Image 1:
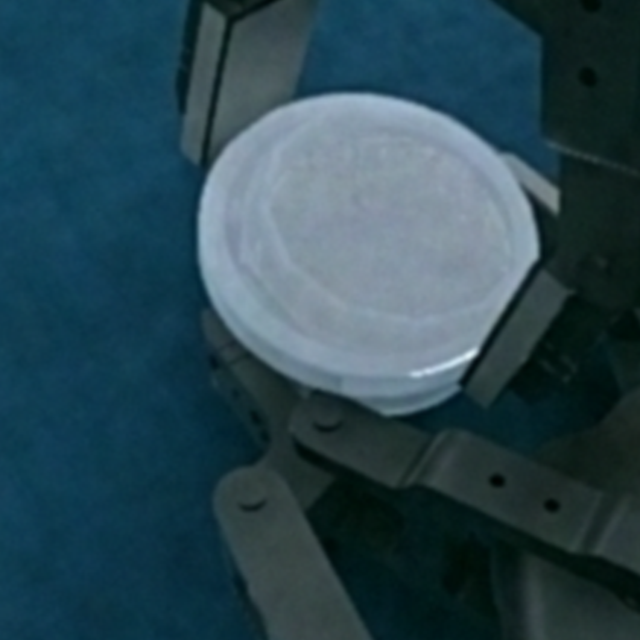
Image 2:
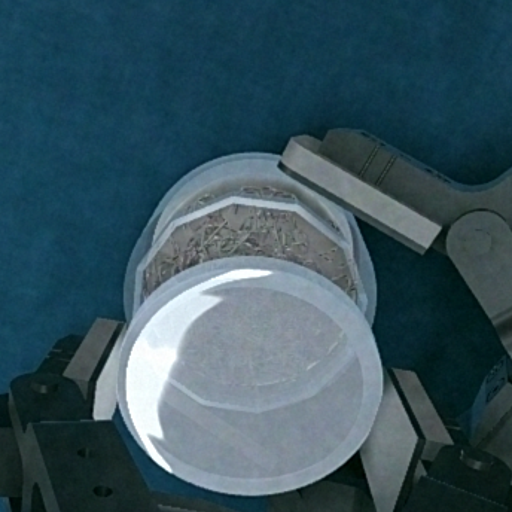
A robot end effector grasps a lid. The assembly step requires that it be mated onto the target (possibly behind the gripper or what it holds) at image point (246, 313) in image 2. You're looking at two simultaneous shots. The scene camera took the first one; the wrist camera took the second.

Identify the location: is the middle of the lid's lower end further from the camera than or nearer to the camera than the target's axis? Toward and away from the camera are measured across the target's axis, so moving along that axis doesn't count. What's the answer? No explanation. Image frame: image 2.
further

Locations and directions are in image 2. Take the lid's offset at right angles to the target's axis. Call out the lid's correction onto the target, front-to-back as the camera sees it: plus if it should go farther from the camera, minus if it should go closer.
-15 mm
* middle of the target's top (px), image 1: (400, 204)
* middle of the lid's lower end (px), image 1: (366, 244)
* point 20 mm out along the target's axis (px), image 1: (423, 136)
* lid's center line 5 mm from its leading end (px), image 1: (371, 228)
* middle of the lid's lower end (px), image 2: (246, 377)
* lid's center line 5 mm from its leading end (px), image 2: (245, 388)
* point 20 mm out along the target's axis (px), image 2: (243, 353)
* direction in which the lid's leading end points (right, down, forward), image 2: [0.13, -0.52, 0.84]
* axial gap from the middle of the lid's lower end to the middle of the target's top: 0.4 cm
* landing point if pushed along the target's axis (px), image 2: (246, 370)
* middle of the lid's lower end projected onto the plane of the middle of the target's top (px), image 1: (362, 255)

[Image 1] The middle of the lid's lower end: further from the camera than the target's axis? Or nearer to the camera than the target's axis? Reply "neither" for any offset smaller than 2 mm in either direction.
nearer

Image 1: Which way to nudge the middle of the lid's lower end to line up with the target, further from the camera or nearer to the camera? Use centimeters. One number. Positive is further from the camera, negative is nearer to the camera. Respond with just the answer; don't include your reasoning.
1.4
